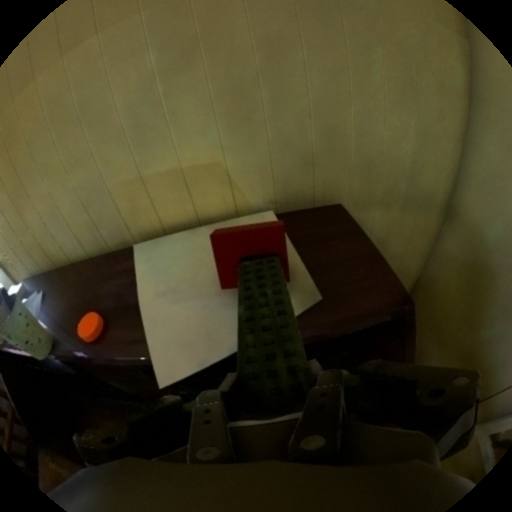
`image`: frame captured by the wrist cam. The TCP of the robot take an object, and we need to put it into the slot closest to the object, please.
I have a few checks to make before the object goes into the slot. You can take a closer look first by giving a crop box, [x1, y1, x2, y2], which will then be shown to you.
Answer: [150, 250, 340, 440]
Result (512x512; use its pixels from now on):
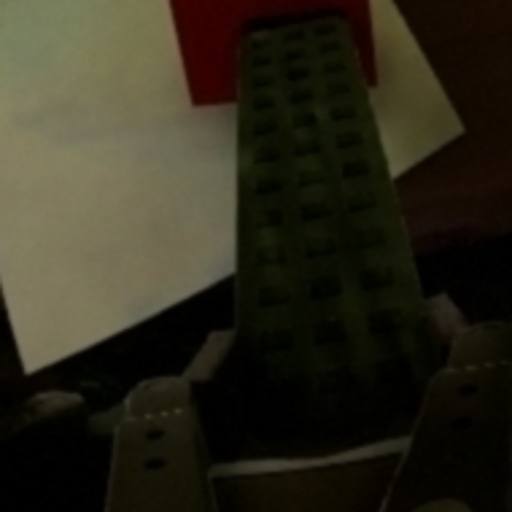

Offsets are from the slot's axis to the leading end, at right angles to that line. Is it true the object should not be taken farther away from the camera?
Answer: No

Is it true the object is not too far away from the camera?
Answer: Yes

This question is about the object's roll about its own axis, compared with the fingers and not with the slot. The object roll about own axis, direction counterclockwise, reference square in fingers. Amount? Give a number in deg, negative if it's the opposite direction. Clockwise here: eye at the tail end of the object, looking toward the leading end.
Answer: -1

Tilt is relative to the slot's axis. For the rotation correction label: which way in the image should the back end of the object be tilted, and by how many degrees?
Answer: Left, 6°

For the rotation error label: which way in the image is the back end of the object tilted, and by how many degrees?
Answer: Right, 6°

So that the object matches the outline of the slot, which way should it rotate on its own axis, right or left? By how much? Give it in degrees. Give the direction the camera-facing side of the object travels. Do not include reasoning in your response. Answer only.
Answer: Right, 3 degrees

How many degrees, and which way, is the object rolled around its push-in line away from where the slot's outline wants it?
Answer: 3° counterclockwise.

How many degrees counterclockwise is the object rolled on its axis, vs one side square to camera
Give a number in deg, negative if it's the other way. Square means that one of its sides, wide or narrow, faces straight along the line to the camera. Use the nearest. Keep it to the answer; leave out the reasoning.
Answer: +5

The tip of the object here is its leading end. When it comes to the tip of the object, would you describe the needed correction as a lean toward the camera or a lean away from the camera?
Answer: Away

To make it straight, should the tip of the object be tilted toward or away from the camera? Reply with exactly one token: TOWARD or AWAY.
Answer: AWAY
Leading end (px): [295, 40]
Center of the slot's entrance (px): [296, 36]
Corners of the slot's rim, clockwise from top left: [238, 19], [348, 5], [353, 53], [246, 65]
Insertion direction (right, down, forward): [0.04, -0.33, 0.94]
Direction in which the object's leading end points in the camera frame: [-0.05, -0.50, 0.86]
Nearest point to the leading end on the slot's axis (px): [295, 46]
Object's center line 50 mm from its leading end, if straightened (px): [291, 94]
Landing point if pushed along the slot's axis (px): [296, 30]
